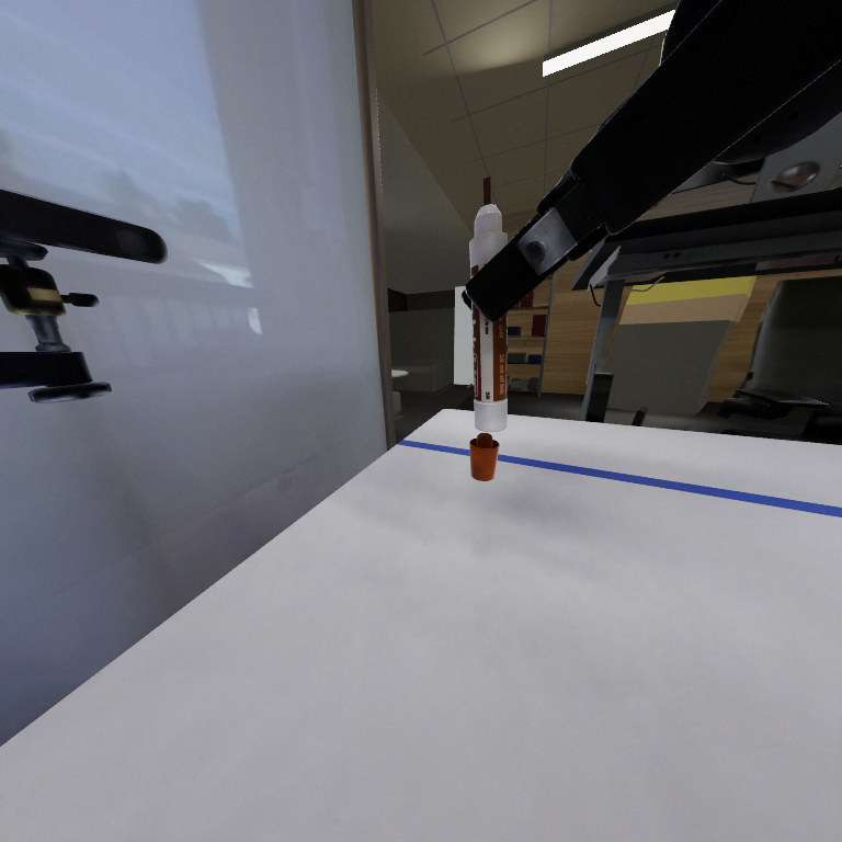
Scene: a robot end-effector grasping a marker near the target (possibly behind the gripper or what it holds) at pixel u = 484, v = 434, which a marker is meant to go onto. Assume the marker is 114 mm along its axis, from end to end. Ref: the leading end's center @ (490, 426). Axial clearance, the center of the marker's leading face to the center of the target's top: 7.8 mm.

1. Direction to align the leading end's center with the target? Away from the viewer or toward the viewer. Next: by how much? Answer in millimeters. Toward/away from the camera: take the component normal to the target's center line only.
away, 7 mm
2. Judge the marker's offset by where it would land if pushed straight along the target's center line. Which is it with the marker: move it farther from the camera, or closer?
Move it farther from the camera, 7 mm.
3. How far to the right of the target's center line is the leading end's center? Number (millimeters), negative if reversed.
3
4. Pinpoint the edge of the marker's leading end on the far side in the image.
(490, 421)
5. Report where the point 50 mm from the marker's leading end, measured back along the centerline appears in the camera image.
(489, 335)
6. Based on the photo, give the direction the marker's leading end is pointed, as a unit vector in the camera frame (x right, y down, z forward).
[0.10, 0.95, 0.31]
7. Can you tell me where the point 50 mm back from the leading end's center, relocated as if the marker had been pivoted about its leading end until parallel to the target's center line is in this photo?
(497, 334)
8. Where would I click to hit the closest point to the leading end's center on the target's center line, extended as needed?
(485, 422)
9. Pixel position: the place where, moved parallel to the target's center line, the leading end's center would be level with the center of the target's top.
(489, 439)
